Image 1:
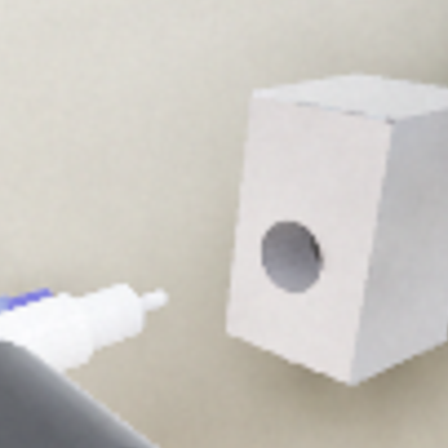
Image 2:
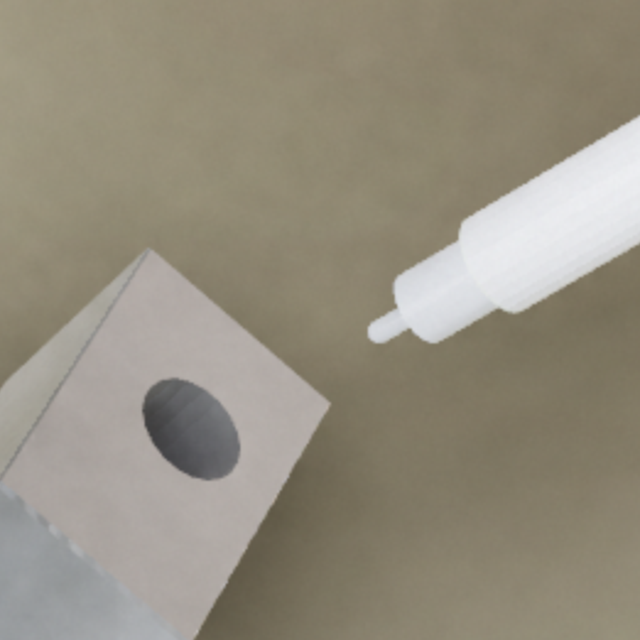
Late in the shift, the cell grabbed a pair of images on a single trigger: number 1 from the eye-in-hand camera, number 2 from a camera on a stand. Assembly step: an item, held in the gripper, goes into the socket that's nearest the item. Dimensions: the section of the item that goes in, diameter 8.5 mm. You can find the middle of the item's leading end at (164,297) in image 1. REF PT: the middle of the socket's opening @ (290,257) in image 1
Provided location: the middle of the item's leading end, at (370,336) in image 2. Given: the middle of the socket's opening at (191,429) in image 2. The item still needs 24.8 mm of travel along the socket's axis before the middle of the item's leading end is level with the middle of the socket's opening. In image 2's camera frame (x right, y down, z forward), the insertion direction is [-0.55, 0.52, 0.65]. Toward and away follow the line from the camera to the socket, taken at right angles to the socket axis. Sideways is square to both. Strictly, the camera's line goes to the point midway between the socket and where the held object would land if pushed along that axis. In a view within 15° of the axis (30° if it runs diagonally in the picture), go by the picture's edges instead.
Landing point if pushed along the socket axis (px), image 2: (245,447)
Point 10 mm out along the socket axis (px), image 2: (241,385)

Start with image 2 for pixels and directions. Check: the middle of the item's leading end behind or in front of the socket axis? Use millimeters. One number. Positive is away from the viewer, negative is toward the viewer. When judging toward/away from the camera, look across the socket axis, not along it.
+4.9

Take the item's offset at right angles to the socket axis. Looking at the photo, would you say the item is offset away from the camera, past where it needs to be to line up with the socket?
Yes
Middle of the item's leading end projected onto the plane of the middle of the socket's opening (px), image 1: (259,266)
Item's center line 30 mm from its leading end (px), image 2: (579,215)

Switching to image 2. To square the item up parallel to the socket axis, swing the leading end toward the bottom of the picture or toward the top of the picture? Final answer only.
Down

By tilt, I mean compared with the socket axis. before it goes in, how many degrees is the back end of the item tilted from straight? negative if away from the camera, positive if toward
-10°

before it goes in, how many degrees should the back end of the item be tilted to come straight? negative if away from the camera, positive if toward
+10°
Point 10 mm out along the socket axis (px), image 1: (254,269)
